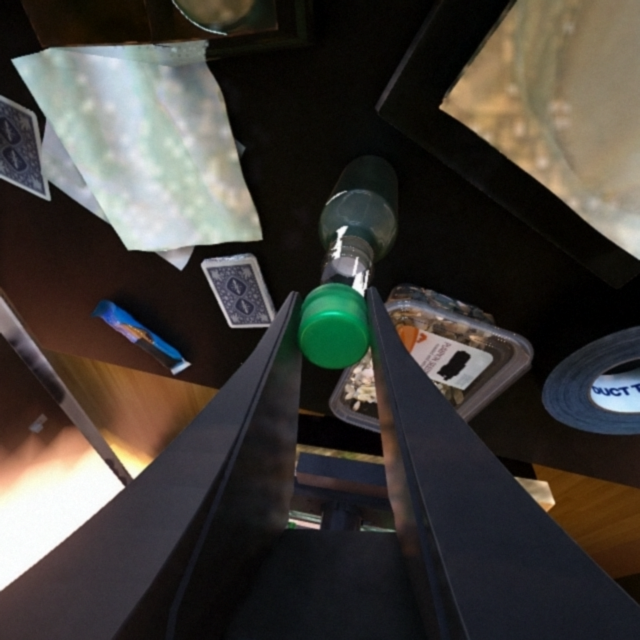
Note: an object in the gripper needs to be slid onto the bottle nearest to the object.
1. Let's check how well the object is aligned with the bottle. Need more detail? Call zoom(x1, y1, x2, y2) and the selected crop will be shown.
zoom(290, 240, 420, 370)
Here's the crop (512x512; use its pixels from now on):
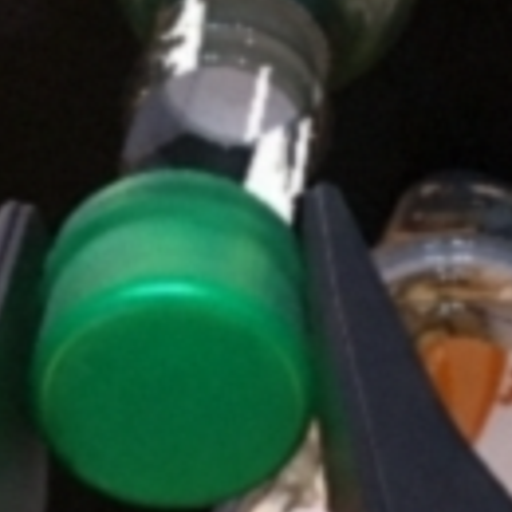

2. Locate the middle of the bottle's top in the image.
[204, 204]

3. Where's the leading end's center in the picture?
[176, 284]

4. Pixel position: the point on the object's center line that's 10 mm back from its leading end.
[174, 343]

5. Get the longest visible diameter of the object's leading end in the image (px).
260

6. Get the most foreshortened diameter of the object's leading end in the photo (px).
219

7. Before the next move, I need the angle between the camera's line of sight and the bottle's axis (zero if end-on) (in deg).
34.5

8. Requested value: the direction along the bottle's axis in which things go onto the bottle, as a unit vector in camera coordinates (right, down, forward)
[0.19, -0.62, 0.76]

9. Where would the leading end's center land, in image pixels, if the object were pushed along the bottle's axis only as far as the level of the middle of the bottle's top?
[201, 186]

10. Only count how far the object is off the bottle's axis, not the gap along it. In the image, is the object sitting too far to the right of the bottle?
No

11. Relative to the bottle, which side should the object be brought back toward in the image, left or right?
Right

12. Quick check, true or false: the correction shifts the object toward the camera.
False

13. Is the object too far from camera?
No

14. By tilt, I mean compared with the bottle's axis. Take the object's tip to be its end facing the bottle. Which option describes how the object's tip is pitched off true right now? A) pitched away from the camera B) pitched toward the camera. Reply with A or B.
A

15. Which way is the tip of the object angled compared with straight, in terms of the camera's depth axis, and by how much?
Away from the camera, 6.5°

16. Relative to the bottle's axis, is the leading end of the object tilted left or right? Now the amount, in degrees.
6.3° left

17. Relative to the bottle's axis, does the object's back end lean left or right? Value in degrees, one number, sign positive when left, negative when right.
-6.3

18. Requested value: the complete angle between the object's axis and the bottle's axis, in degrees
9.1
